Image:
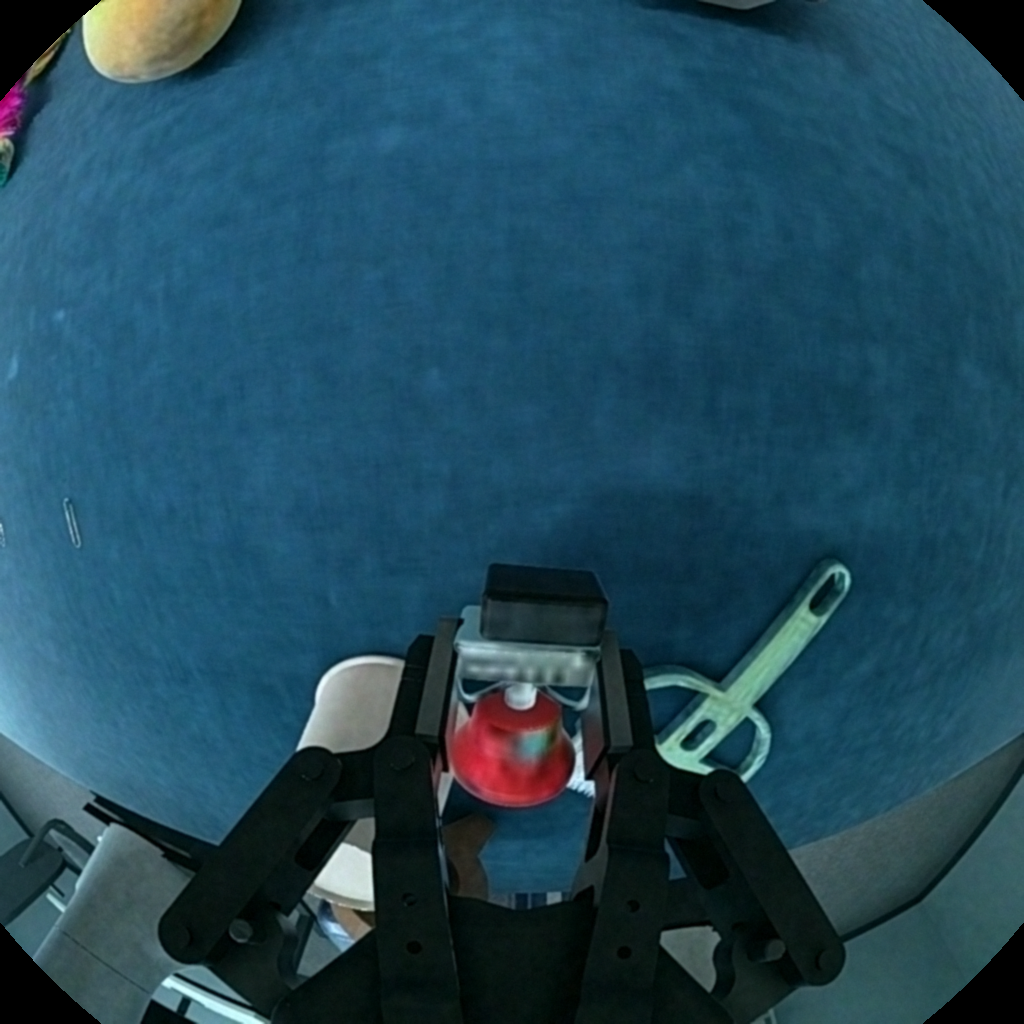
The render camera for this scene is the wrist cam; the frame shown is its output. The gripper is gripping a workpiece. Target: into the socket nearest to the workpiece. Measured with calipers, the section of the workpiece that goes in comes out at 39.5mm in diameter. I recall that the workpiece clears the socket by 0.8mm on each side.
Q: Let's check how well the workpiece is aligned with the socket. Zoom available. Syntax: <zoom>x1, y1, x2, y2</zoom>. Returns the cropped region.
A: <zoom>250, 500, 730, 980</zoom>
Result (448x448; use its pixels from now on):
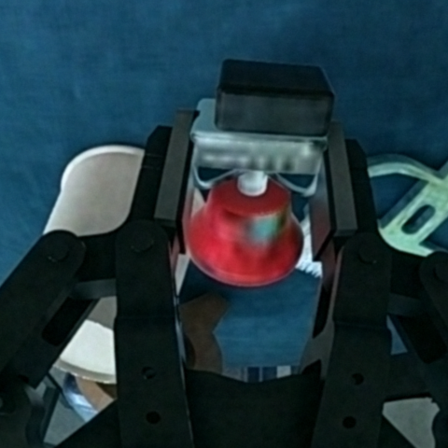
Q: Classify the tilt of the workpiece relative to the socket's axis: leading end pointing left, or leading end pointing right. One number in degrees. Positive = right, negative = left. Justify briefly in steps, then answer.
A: Leading end at x=244, y=245
50 mm back along its center line: x=259, y=121
If it were straight, that would be at x=309, y=133
The difference has a component of 49.7 px left
At about 3.5 px/mm, that's 49.7 / 3.5 = 14.2 mm
Its back end leans asin(14.2 / 50) = 16° that way, so its leading end points right
Answer: 16
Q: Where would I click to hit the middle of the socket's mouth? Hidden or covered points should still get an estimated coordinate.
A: x=154, y=351
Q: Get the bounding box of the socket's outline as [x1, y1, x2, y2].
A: [111, 316, 195, 387]
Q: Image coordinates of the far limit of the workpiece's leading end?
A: x=261, y=212
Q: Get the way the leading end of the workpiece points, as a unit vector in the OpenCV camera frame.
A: [-0.09, 0.97, 0.23]
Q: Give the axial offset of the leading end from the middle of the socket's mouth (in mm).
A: 94.0 mm
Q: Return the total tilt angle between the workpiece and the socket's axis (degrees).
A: 17 deg
